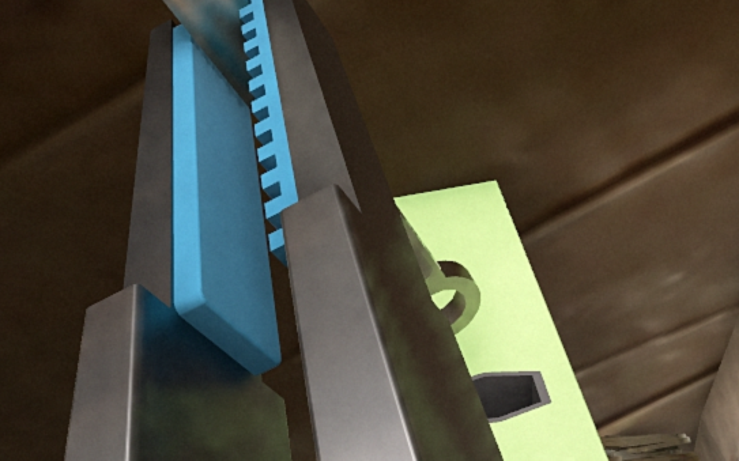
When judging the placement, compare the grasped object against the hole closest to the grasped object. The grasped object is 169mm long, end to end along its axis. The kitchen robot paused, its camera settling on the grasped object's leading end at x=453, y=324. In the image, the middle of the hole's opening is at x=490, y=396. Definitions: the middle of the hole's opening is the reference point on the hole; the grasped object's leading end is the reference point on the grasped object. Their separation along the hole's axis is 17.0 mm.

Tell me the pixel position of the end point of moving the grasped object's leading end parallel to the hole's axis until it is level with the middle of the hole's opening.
x=458, y=376

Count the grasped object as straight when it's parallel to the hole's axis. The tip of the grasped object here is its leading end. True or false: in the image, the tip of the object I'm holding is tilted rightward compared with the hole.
True

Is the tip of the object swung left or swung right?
It's swung right.

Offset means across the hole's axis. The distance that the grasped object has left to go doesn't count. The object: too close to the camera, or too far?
Too far

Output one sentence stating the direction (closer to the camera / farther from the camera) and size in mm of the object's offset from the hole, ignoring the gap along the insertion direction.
The object is 4.6 mm farther from the camera.

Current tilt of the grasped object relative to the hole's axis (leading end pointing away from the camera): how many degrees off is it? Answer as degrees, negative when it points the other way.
6

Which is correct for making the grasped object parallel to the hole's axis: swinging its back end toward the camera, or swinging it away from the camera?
Away

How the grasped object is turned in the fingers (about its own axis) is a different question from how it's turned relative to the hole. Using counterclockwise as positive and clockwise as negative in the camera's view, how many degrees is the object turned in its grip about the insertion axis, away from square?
+10°

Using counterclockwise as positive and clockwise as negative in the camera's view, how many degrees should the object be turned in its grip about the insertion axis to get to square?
-10°
